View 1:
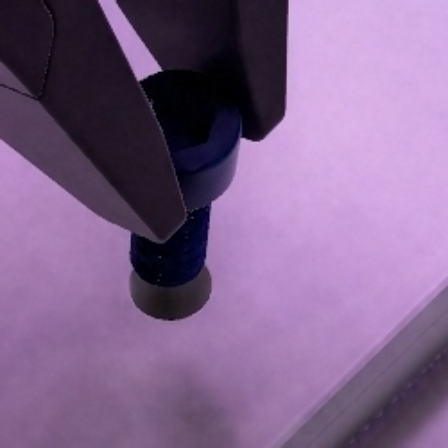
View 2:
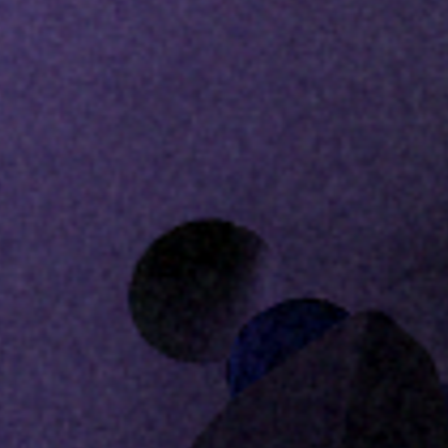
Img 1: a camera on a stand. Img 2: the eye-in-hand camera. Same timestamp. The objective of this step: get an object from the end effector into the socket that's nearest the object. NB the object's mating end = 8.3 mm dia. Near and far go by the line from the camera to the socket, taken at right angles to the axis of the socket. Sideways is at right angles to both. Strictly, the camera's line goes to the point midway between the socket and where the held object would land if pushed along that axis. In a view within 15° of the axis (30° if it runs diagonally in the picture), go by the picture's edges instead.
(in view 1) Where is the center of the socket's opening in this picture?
(170, 284)
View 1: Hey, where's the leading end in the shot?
(167, 256)
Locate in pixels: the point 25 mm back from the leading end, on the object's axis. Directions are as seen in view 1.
(182, 137)
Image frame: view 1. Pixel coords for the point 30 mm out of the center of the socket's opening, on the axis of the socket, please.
(166, 129)
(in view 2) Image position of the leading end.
(295, 363)
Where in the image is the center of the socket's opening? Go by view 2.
(206, 293)
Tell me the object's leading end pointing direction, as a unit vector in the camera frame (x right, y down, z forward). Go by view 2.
[-0.24, -0.23, 0.94]
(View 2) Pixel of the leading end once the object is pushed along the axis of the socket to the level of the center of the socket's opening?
(258, 294)
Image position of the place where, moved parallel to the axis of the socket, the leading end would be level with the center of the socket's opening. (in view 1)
(168, 308)
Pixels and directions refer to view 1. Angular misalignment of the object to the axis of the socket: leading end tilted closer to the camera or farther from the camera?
farther
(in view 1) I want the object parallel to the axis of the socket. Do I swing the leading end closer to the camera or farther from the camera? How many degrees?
closer, 3.7°
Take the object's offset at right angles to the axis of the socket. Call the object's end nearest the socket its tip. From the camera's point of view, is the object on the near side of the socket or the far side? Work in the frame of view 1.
The near side.
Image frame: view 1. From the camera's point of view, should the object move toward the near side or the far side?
Toward the far side.
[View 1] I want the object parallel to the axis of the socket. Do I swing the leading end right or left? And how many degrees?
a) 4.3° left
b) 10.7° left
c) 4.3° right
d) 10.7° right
c
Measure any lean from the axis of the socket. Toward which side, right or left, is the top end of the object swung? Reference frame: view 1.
right
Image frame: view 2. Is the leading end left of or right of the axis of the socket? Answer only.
right
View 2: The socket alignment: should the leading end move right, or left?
left
